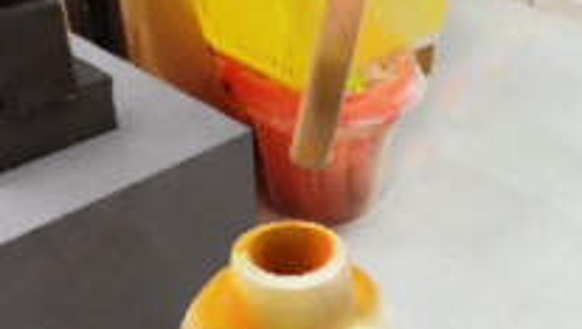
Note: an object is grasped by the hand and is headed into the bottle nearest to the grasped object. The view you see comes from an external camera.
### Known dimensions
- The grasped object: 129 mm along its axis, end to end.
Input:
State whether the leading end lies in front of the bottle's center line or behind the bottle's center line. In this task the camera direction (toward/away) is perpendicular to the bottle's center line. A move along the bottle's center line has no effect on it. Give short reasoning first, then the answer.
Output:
Leading end at (310, 160), bottle at (291, 250)
Gap along the axis ≈ 17.5 mm
Pushed straight in, it lands at (310, 237)
Its miss has a component of 13.3 px away from the viewer
Scale that way ≈ 3.38 px/mm
Offset = 13.3 / 3.38 = 3.9 mm
Final answer: behind
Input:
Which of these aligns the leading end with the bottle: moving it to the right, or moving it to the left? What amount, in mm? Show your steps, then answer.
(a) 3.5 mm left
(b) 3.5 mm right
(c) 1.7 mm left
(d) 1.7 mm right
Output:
Leading end at (310, 160), bottle at (291, 250)
Gap along the axis ≈ 17.5 mm
Pushed straight in, it lands at (310, 237)
Its miss has a component of 19.2 px to the right
Scale that way ≈ 5.53 px/mm
Offset = 19.2 / 5.53 = 3.5 mm
Final answer: a
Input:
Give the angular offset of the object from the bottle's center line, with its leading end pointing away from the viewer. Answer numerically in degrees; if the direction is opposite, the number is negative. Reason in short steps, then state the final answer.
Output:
If it were straight, the object would be seen about 57° from end-on
It's seen about 47° from end-on
Its rear end leans 57 - 47 = 10° toward the viewer, so its leading end points away from the viewer
Final answer: 10
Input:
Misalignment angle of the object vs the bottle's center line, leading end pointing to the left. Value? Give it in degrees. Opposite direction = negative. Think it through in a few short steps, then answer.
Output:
Leading end at (310, 160)
20 mm back along its center line: (319, 68)
If it were straight, that would be at (310, 55)
The difference has a component of 9.0 px to the right
At about 6.5 px/mm, that's 9.0 / 6.5 = 1.4 mm
Its rear end leans asin(1.4 / 20) = 4° that way, so its leading end points to the left
Final answer: 4
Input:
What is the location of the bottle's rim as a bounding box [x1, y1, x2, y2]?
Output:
[249, 226, 331, 276]
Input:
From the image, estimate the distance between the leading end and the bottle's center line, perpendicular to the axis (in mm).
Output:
5.2 mm
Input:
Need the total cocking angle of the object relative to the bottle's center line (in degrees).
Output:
11°
